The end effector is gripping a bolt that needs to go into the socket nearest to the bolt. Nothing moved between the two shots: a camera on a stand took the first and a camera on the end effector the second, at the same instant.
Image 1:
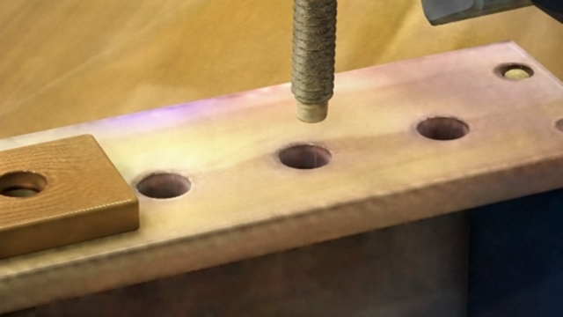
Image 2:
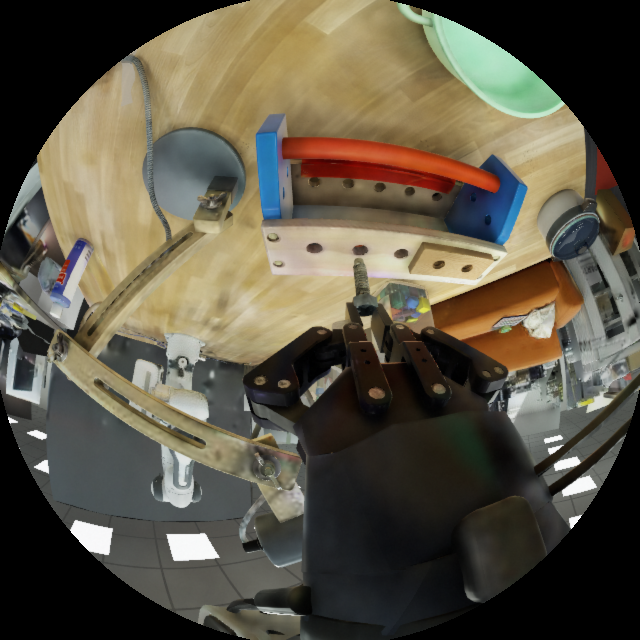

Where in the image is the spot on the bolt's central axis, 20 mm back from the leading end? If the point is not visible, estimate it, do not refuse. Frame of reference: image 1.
[313, 50]

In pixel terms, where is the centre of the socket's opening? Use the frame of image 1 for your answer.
[305, 156]

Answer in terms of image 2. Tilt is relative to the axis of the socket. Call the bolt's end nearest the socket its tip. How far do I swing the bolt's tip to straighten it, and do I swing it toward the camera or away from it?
5°, toward the camera

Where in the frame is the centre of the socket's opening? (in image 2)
[359, 250]

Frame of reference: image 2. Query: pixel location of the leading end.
[358, 260]

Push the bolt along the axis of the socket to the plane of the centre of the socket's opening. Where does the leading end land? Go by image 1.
[311, 153]

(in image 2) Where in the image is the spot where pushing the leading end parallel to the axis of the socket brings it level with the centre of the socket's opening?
[357, 250]

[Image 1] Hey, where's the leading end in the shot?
[311, 116]

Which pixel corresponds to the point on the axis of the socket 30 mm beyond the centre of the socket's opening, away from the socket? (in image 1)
[304, 54]
